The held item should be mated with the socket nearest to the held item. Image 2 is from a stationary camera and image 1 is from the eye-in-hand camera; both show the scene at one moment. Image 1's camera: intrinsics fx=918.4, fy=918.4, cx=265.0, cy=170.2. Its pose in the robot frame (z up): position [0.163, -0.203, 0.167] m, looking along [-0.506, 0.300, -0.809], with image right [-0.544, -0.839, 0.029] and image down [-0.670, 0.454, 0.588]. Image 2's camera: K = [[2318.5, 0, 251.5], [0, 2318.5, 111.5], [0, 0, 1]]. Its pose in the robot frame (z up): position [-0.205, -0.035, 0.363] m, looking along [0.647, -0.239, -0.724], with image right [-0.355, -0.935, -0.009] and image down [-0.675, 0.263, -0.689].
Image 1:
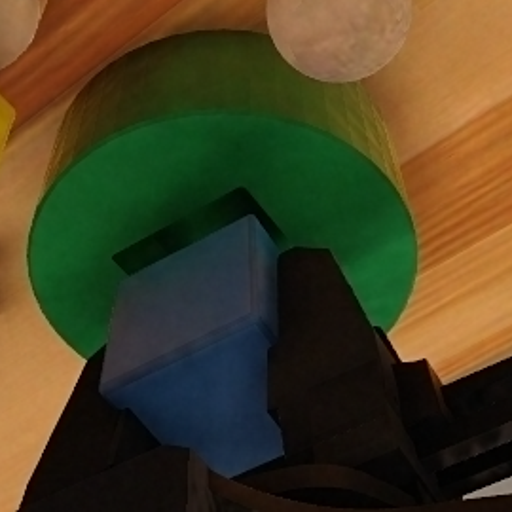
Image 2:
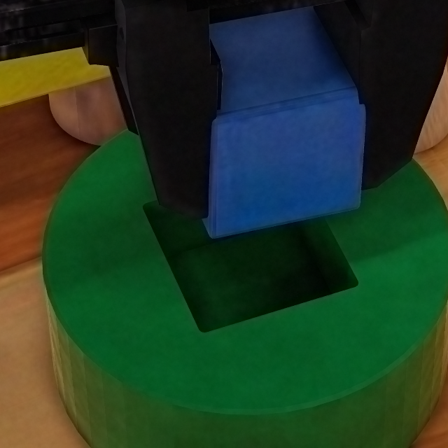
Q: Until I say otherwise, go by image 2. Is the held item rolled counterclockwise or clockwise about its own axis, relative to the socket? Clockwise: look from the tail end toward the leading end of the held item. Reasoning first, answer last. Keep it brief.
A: Across its leading end, its midline runs from [185, 186] to [333, 157]
Matched to the socket, that would run from [187, 189] to [331, 154]
So it's rolled about 3° clockwise
So: Clockwise

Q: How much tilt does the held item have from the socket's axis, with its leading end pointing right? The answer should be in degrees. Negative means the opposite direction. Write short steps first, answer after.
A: Leading end at [260, 171]
20 mm back along its center line: [262, 88]
If it were straight, that would be at [259, 96]
The difference has a component of 3.3 px right
At about 5.59 px/mm, that's 3.3 / 5.59 = 0.6 mm
Its tail end leans asin(0.6 / 20) = 2° that way, so its leading end points left
So: -2

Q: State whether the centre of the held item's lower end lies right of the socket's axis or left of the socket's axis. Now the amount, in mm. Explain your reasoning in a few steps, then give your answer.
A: Leading end at [260, 171], socket at [248, 244]
Gap along the axis ≈ 14.2 mm
Pushed straight in, it lands at [260, 222]
Its miss has a component of 11.8 px right
Scale that way ≈ 5.31 px/mm
Offset = 11.8 / 5.31 = 2.2 mm
So: Right, 2.2 mm

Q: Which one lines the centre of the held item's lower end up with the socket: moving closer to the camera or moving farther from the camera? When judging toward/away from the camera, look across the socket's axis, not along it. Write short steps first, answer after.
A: Image 2: leading end at [260, 171], socket at [248, 244]
Image 1: leading end at [228, 304], socket at [224, 275]
Let g be the gap along the axis, d the offset away from image 2's camera, and s the offset to the right in image 2
s ≈ 2.2 mm
In image 2 it looks 13.4 mm out along the axis: 0.65 g + 0.76 d = 13.4
In image 1 it looks 5.3 mm out along the axis: 0.68 g - 0.71 d - 0.19 s = 5.3
Solving: g = 14.2 mm, d = 5.5 mm
So: Closer

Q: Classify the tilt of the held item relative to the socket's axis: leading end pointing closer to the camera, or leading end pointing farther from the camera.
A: Closer

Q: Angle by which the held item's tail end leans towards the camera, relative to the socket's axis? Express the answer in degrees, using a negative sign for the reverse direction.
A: -6

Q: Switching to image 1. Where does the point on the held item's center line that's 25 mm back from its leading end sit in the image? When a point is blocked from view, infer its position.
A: [228, 402]

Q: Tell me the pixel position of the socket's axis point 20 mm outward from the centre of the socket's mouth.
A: [223, 350]

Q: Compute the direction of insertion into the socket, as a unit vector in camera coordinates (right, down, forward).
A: [-0.03, -0.59, 0.81]

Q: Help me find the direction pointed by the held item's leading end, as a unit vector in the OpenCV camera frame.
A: [-0.04, -0.50, 0.87]

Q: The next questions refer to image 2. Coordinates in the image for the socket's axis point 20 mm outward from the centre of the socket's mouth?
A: [247, 172]

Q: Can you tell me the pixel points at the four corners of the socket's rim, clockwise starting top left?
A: [141, 204], [293, 160], [360, 285], [200, 333]

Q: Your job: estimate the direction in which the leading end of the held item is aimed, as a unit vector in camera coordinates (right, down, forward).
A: [-0.02, 0.76, 0.65]

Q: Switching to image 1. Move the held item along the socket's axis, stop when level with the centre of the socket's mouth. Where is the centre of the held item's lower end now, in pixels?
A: [228, 253]

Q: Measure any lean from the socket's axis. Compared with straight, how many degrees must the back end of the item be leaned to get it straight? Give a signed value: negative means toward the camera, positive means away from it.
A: +6°

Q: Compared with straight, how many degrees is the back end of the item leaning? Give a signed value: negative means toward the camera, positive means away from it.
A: -6°
